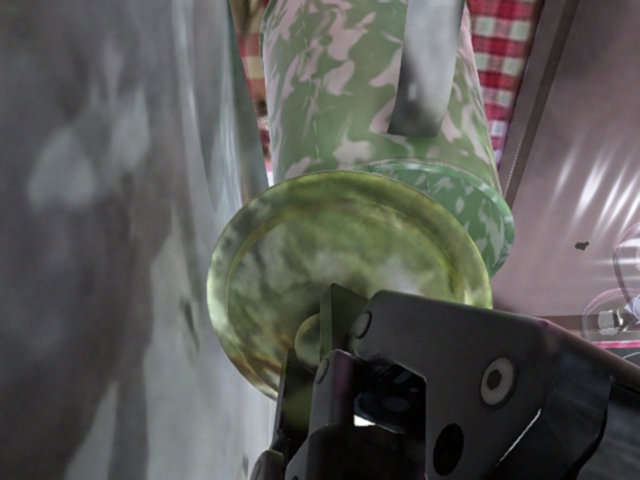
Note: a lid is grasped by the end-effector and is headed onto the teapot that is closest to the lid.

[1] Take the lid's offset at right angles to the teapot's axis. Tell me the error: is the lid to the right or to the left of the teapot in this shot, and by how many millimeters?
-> To the left, 20.0 millimeters
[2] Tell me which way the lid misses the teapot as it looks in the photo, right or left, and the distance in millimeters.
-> Left, 20.0 millimeters
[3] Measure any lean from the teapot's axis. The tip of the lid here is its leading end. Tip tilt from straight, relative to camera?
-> 30° away from the camera.
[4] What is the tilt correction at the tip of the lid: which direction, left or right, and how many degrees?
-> Left, 6°
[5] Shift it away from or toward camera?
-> Away
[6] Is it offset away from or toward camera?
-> Toward
